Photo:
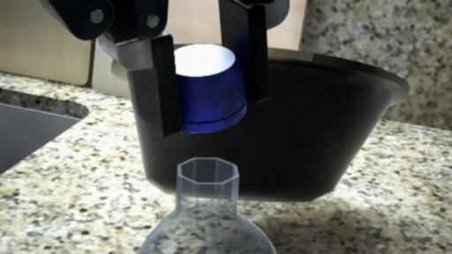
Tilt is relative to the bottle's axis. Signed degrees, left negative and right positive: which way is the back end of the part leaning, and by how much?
-5°

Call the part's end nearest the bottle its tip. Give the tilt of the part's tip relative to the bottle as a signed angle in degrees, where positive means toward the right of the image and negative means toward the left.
+5°

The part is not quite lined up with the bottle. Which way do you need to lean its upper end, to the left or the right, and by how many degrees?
To the right, 5°

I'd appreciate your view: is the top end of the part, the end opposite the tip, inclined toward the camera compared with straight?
Yes

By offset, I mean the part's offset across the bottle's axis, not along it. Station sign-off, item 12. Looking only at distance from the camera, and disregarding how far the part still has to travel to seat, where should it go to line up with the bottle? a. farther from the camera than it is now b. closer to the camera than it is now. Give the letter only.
a

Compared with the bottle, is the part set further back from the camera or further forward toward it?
Further forward

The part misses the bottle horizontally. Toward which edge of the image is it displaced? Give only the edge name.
left

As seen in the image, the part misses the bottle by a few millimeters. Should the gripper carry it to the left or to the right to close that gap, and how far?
To the right, 2.5 mm

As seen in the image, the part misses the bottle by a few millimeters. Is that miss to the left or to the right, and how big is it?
To the left, 2.5 mm
